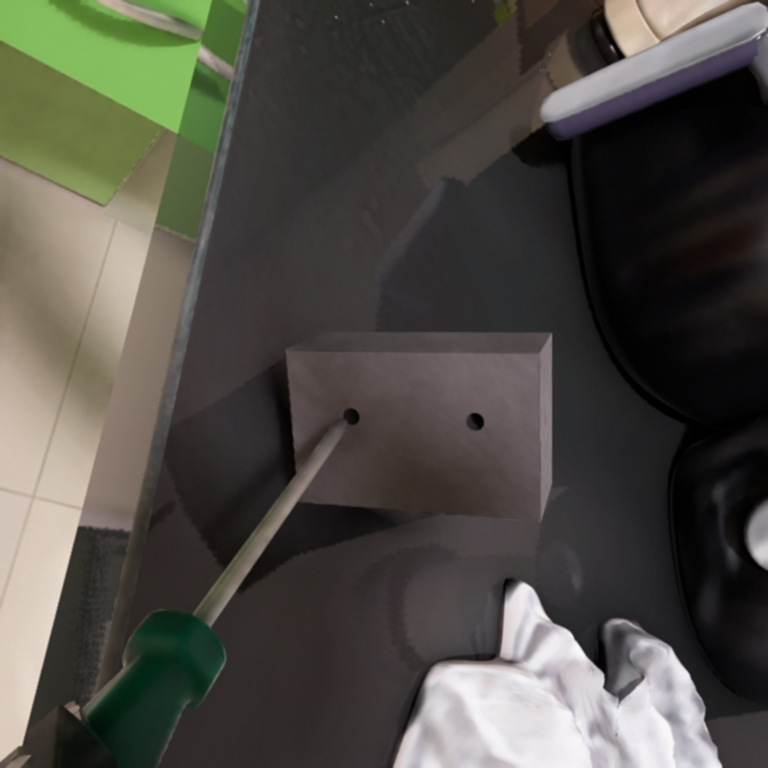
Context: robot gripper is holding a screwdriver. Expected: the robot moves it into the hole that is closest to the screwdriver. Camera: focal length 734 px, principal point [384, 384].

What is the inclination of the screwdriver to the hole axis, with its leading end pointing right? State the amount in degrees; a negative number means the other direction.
-3
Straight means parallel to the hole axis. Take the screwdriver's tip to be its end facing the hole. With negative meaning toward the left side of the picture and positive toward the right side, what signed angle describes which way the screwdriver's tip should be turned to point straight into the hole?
+3°
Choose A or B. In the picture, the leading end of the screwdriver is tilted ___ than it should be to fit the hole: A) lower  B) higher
B
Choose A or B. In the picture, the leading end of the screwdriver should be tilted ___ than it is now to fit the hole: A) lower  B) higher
A
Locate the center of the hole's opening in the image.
[351, 416]
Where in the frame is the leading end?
[343, 422]
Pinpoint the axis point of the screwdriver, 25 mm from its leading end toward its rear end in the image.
[315, 461]
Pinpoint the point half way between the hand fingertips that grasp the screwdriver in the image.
[95, 750]
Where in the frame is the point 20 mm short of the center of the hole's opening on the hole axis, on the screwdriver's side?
[327, 435]
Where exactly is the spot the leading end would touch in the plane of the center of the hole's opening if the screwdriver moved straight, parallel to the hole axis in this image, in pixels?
[350, 416]
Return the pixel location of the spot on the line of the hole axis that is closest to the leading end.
[343, 422]
